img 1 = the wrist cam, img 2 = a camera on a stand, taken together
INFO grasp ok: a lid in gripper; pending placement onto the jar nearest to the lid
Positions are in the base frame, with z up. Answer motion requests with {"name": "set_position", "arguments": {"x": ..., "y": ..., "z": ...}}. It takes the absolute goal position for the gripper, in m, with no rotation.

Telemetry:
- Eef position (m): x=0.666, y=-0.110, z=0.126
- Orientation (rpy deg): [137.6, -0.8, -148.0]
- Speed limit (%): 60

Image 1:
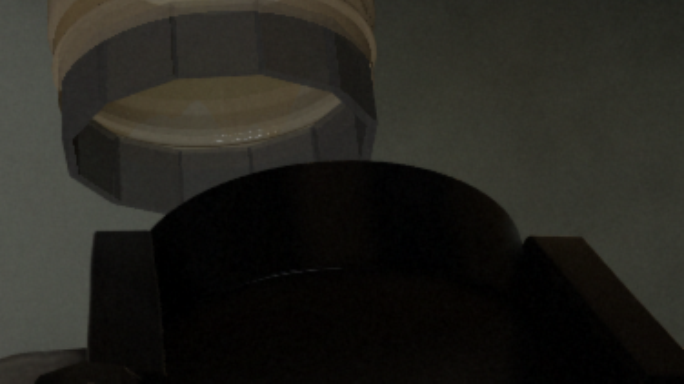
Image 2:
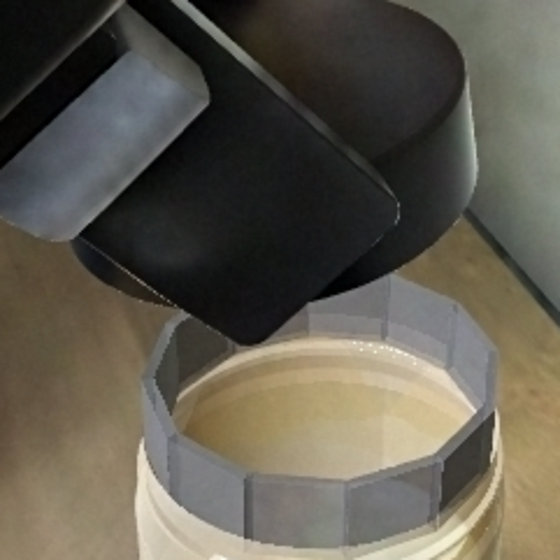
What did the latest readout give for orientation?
[137.6, -0.8, -148.0]
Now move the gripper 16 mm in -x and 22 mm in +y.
{"name": "set_position", "arguments": {"x": 0.650, "y": -0.088, "z": 0.126}}
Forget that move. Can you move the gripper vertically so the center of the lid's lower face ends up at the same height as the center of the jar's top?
{"name": "set_position", "arguments": {"x": 0.666, "y": -0.110, "z": 0.107}}
